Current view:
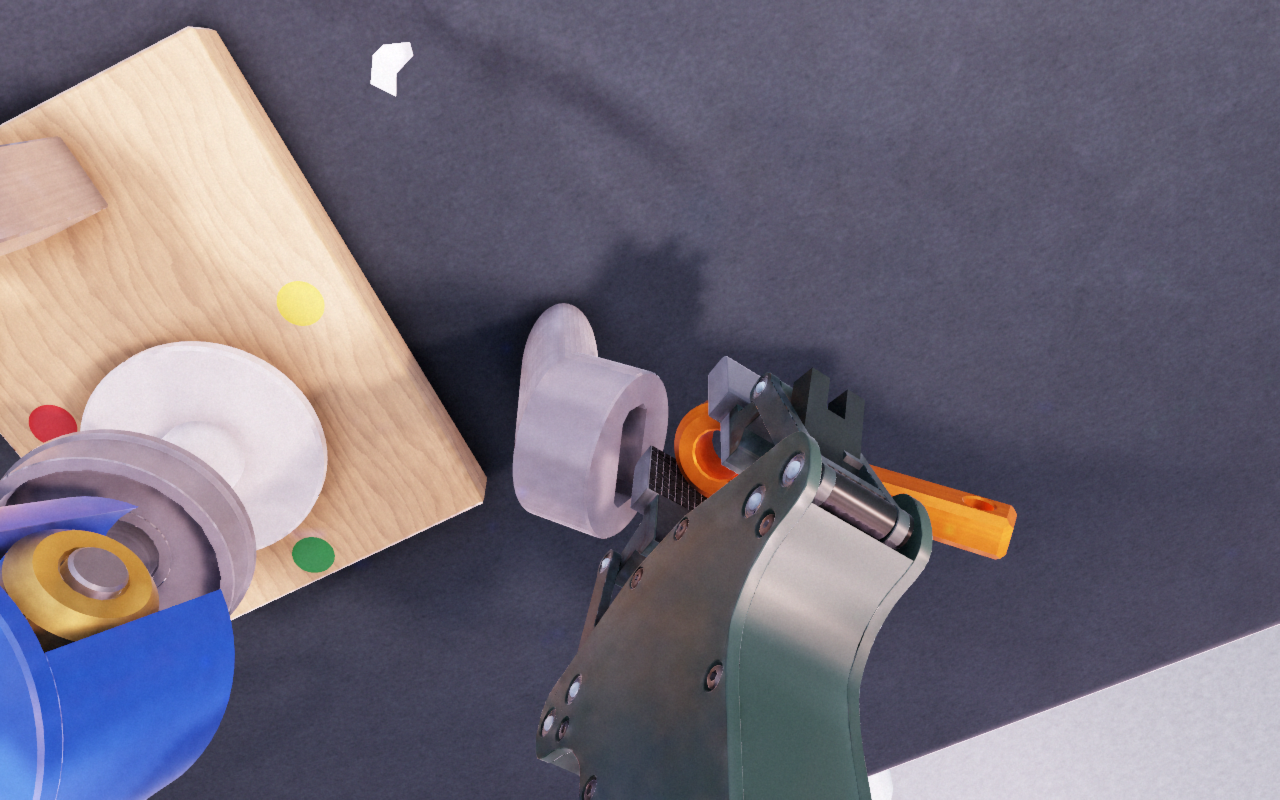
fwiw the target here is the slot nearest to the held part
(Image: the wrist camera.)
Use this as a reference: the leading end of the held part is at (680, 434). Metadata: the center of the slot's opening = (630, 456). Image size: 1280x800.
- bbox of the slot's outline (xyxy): [614, 403, 646, 508]
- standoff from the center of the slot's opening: 10 mm
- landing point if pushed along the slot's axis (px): (646, 424)
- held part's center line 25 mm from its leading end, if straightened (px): (772, 462)
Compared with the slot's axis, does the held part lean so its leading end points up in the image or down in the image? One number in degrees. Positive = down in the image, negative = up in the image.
0.1
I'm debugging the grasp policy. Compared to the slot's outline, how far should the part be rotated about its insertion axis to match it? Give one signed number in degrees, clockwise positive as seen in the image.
-1.9°
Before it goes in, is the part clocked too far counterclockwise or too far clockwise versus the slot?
clockwise
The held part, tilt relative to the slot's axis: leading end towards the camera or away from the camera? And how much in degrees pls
0.9 deg away
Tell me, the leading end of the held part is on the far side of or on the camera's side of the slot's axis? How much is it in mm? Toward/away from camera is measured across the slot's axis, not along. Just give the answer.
4 mm to the far side
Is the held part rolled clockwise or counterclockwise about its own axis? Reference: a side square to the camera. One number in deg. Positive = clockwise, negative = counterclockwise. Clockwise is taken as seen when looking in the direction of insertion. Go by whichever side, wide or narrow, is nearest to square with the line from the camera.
-22.1
